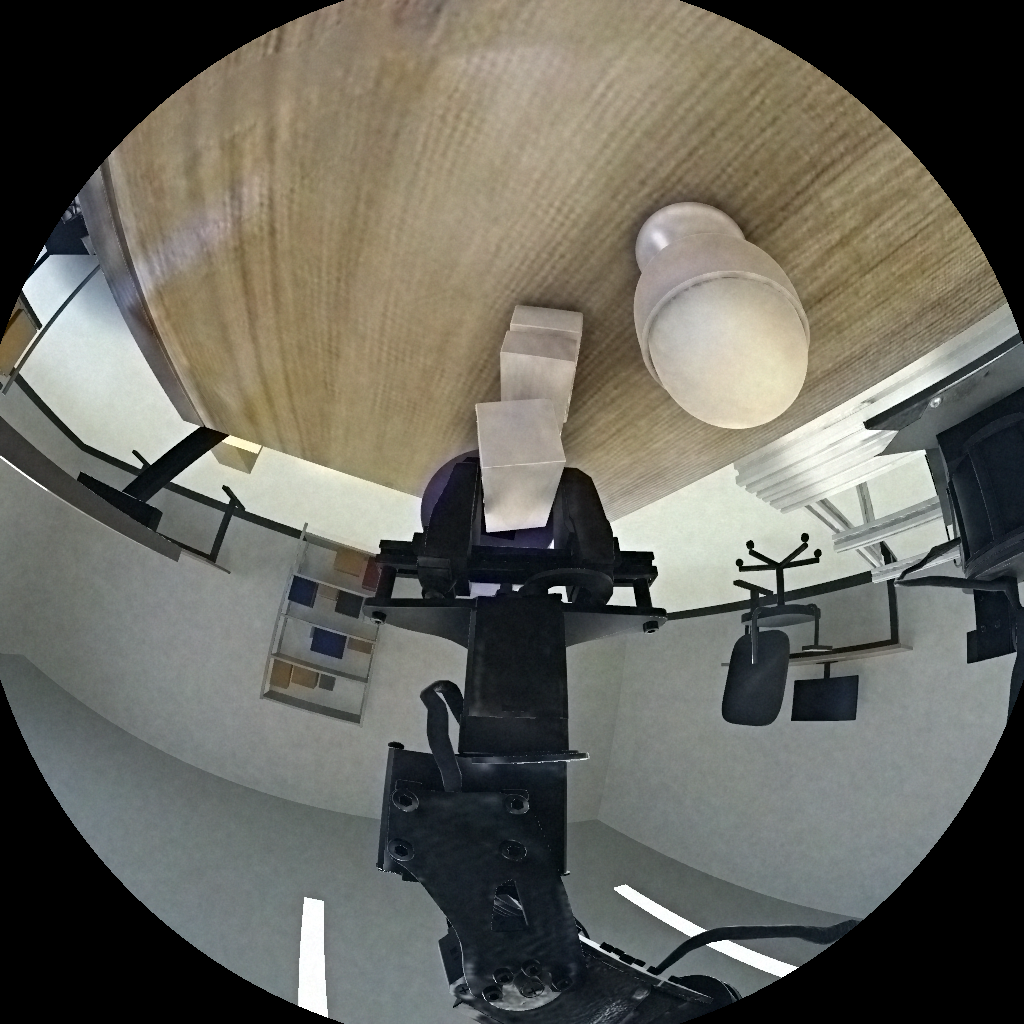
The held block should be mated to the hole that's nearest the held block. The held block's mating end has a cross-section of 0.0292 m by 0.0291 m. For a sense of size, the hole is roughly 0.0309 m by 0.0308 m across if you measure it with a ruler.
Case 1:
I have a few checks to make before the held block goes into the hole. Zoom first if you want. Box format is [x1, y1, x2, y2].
[430, 410, 620, 600]
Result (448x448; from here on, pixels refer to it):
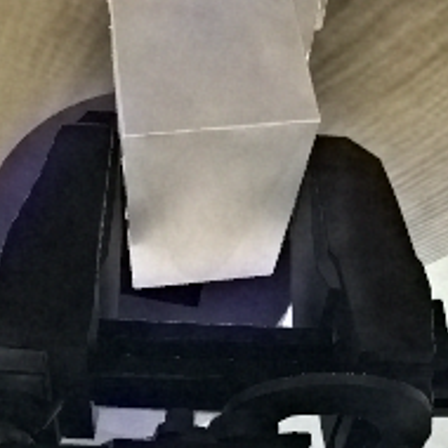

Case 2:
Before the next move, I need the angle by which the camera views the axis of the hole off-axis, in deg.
24

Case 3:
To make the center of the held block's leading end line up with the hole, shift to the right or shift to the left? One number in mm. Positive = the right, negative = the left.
-11.6

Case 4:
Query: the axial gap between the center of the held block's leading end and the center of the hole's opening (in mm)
2.9

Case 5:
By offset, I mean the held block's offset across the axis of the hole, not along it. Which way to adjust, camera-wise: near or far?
Near.

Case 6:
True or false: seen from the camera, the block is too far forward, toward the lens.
False

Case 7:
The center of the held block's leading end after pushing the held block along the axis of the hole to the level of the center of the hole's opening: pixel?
(194, 224)

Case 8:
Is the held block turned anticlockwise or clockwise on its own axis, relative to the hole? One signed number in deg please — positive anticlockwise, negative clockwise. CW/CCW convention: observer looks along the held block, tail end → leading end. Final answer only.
18

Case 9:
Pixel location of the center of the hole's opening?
(140, 228)

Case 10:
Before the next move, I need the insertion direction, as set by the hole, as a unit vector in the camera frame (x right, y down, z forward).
[-0.03, 0.39, 0.92]

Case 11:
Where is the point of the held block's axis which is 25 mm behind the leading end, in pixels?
(199, 163)

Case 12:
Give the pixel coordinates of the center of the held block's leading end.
(194, 219)

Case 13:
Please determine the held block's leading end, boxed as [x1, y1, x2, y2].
[120, 154, 272, 289]

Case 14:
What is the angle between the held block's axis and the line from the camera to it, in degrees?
25

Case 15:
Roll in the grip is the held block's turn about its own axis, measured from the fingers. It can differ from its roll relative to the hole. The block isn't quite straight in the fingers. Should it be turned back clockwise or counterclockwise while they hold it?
It should be turned back clockwise, 9 degrees.

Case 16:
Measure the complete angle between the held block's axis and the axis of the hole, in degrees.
0
